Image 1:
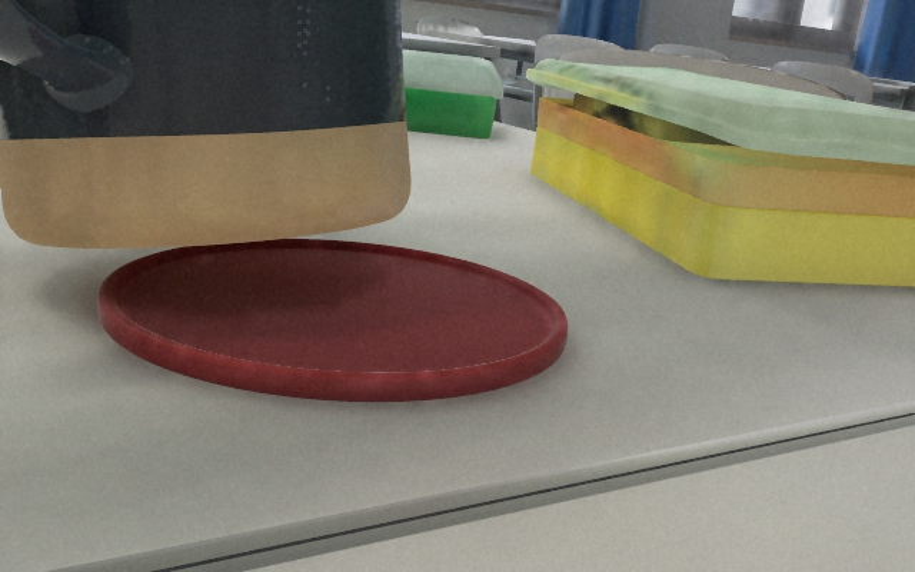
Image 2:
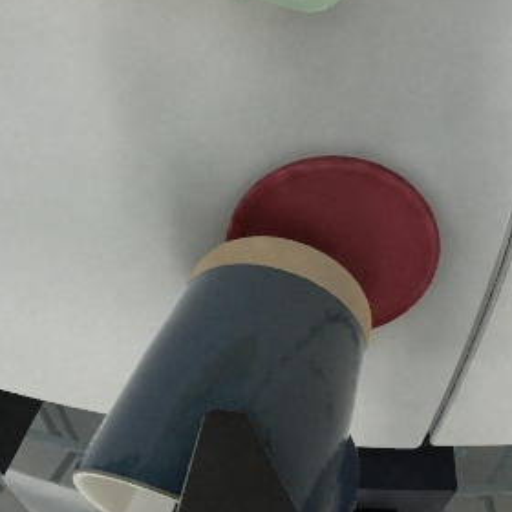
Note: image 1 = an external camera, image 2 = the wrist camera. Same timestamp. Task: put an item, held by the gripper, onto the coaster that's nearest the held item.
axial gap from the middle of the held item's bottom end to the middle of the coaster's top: 9.3 mm
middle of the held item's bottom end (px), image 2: (281, 304)
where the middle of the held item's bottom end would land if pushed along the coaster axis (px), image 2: (283, 290)
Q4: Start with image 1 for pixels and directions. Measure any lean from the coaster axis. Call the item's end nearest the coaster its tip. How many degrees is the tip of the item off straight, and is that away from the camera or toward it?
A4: 7°, toward the camera
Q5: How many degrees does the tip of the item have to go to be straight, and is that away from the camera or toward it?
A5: 7°, away from the camera
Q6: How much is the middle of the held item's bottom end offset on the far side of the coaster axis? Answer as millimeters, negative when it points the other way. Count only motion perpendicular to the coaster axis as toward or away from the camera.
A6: 11.2
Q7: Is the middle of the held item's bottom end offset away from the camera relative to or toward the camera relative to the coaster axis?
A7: away
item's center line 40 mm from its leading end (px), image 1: (200, 20)
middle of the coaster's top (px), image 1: (340, 292)
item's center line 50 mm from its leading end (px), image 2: (242, 402)
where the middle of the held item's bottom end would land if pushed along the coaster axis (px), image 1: (216, 270)
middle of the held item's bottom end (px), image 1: (218, 226)
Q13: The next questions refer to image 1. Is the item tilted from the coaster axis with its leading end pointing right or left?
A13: right
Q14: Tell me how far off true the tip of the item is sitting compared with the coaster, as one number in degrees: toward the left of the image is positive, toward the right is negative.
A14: -7°
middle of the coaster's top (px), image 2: (332, 260)
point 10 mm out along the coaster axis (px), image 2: (332, 275)
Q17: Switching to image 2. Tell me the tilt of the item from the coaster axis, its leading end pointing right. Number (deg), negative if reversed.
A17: 10
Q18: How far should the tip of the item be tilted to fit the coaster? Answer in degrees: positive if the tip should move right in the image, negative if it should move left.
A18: -10°
